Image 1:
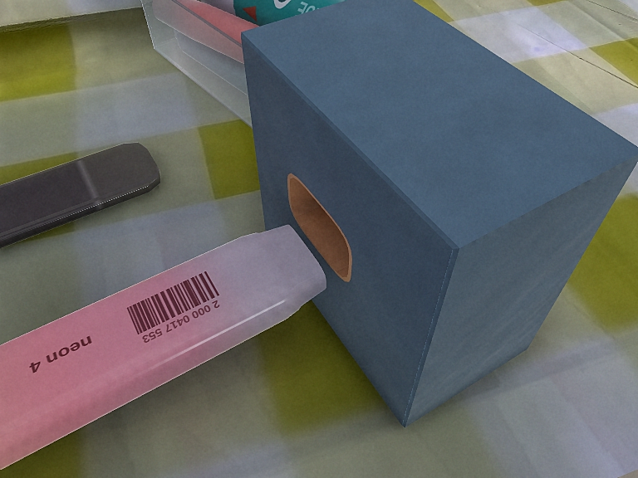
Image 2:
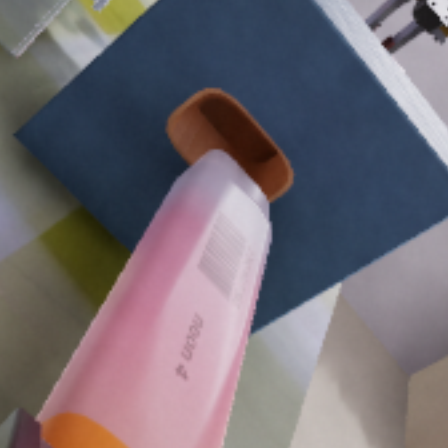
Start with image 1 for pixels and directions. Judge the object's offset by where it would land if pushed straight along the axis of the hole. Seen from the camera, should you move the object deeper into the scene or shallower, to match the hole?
Deeper

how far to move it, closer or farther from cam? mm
farther, 1.2 mm

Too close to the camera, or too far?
Too close.

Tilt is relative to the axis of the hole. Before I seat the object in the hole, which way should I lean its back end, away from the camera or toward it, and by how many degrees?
Toward the camera, by 2 degrees.

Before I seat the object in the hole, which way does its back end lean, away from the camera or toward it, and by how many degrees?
Away from the camera, by 2 degrees.

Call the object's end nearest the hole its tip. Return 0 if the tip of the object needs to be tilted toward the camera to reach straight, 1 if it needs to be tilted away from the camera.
1

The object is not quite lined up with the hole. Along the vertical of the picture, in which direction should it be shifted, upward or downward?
Upward

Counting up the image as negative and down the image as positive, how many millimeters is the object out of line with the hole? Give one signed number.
+5.9 mm
